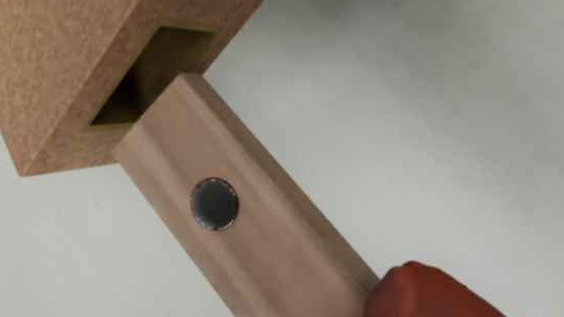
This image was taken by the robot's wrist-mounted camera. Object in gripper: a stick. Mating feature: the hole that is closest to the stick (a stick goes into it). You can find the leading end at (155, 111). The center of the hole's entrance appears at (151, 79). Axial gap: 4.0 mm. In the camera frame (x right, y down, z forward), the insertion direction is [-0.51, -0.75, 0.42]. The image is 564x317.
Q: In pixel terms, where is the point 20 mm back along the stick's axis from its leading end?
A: (235, 210)
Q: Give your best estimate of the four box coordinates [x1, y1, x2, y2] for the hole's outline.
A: [88, 25, 215, 125]
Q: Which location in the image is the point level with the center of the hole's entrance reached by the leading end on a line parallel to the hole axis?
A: (144, 93)
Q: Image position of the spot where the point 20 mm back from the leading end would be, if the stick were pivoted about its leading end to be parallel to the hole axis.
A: (218, 219)
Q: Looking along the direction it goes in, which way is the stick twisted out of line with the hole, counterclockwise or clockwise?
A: It's twisted 13° clockwise out of line.
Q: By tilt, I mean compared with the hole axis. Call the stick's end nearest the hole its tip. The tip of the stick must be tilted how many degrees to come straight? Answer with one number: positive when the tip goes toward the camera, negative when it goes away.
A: -7°
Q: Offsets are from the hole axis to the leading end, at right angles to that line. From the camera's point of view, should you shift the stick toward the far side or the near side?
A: The near side
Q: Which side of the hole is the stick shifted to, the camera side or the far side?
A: The far side, 2.4 mm.
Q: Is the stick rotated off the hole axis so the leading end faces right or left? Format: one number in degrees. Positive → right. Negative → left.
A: -8
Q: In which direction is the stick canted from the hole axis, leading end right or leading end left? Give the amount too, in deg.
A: 8° left
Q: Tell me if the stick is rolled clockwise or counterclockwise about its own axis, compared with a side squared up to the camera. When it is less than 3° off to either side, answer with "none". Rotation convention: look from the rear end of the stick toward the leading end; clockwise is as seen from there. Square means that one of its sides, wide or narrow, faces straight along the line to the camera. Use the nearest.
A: Counterclockwise
